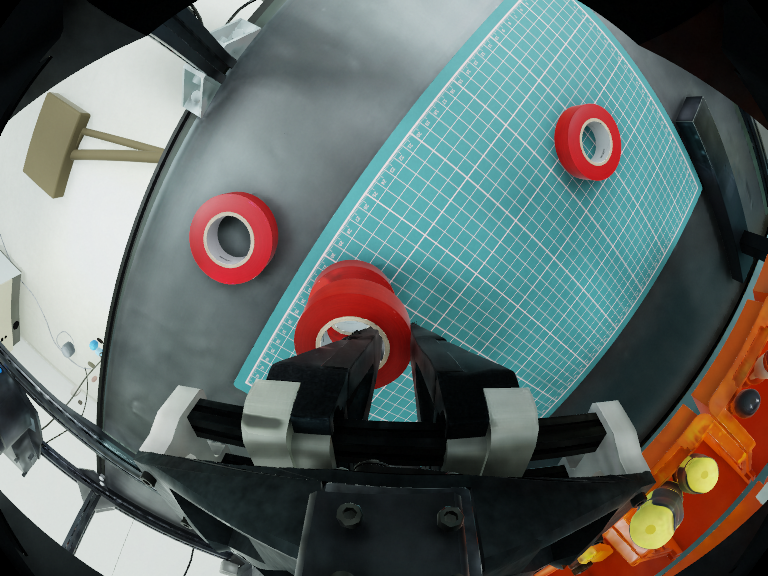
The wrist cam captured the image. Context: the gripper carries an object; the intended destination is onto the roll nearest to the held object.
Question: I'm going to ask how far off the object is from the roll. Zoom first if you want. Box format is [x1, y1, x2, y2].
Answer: [200, 210, 420, 430]
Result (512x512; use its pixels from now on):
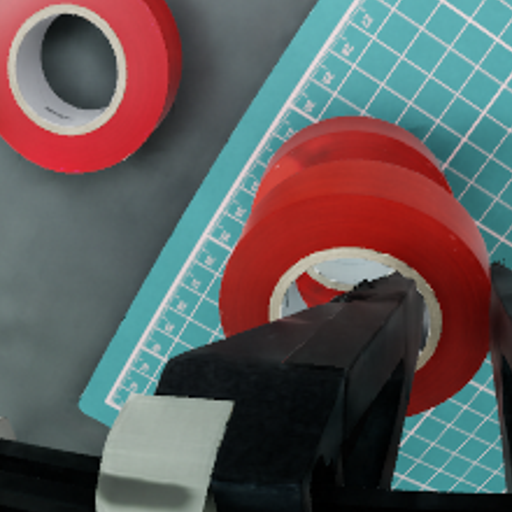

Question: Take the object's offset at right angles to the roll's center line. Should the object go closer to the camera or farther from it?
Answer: Farther

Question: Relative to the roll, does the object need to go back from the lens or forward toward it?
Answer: Back from the lens, 6.5 mm.

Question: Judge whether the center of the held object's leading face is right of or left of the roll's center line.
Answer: right

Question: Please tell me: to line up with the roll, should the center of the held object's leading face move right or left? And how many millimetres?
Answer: left, 1.7 mm

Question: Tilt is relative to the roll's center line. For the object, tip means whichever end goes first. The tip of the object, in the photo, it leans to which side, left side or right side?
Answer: right

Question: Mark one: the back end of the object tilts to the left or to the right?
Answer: left

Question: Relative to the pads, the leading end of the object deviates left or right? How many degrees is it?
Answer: Can't tell exactly from this view: somewhere between 30° left and 51° right. A closer look or another angle would help.

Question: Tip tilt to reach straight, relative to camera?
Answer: 4° away from the camera.

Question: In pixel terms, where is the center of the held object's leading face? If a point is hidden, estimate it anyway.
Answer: (362, 276)

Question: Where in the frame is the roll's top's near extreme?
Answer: (349, 131)

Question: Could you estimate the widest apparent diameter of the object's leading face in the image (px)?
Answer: 252 px

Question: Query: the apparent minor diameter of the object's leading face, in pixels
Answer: 216 px

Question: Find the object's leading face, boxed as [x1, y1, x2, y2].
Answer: [238, 157, 490, 375]

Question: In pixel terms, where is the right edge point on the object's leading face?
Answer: (492, 276)

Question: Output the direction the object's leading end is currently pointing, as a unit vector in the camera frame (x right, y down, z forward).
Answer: [0.00, -0.42, 0.91]

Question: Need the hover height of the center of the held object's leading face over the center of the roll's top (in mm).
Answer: 37.7 mm

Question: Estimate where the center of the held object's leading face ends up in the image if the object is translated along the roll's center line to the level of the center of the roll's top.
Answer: (359, 213)
